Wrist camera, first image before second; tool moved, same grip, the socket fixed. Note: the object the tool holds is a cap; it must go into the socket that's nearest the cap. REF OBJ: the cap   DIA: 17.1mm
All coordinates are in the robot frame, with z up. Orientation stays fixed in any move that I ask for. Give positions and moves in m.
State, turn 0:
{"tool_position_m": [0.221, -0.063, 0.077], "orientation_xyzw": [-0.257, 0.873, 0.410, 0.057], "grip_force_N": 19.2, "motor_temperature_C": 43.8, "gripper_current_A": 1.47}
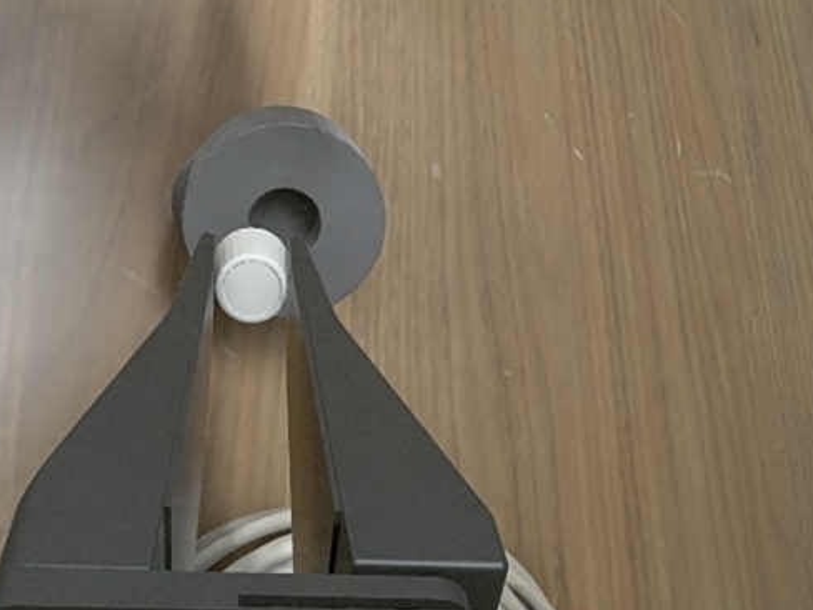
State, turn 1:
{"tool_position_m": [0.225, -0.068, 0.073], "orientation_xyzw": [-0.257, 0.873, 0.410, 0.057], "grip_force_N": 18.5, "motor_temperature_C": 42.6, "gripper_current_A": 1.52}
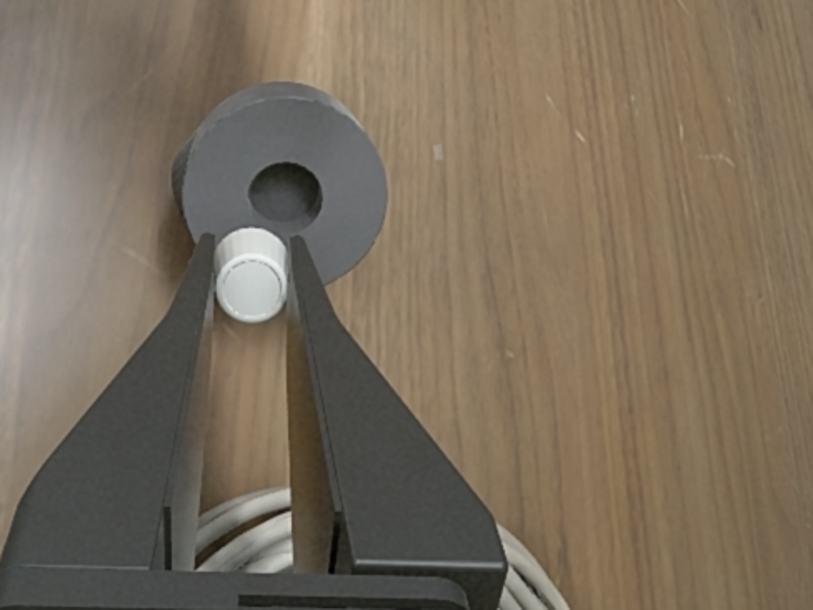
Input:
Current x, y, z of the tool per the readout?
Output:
[0.225, -0.068, 0.073]
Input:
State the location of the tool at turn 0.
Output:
[0.221, -0.063, 0.077]
